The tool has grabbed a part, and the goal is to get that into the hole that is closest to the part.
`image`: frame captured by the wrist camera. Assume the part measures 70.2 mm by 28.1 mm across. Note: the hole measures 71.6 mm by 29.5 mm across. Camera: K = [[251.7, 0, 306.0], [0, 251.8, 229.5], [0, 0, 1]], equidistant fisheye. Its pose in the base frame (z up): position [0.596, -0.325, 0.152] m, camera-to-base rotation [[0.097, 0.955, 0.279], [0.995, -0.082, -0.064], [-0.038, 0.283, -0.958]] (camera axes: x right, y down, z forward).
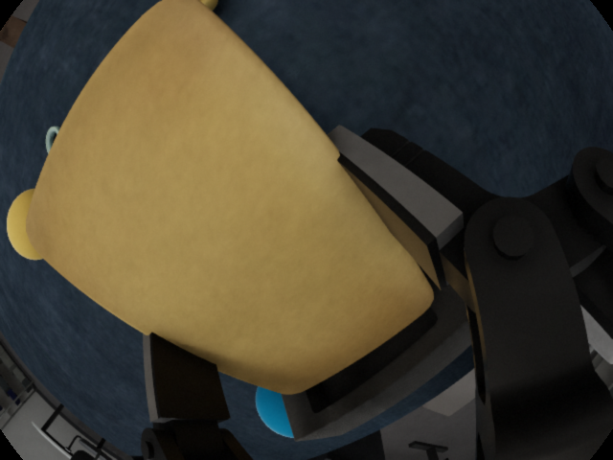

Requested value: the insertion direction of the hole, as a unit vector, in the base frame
[0.63, 0.66, -0.40]

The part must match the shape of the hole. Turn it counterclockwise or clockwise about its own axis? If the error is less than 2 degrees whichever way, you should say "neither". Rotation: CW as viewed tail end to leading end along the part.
neither

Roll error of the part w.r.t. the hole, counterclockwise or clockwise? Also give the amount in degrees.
Clockwise, 1 degree

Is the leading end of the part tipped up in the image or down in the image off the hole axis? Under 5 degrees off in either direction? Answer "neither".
Down

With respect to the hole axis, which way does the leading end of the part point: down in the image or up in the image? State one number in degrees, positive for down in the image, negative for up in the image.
12

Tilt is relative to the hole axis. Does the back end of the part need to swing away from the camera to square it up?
Yes

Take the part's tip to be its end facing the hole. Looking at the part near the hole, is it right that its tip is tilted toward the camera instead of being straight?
No

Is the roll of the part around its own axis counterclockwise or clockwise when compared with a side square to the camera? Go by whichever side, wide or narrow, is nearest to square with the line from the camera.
Clockwise

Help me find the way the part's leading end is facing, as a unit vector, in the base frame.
[0.78, 0.54, -0.32]

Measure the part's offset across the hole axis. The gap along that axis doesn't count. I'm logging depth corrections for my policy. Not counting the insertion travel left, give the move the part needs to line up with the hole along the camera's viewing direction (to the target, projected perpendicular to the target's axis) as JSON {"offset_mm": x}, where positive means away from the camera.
{"offset_mm": 1.6}

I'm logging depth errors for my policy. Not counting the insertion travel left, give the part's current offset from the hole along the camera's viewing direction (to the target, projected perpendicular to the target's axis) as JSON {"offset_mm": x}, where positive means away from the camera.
{"offset_mm": -1.6}

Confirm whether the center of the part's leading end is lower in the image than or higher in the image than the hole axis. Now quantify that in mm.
Higher, 6.8 mm
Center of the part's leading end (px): (350, 332)
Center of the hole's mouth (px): (356, 349)
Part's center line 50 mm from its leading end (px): (259, 266)
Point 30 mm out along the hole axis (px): (304, 339)
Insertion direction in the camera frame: [0.73, 0.44, 0.52]
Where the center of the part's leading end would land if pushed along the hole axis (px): (363, 335)
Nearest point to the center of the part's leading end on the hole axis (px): (343, 347)
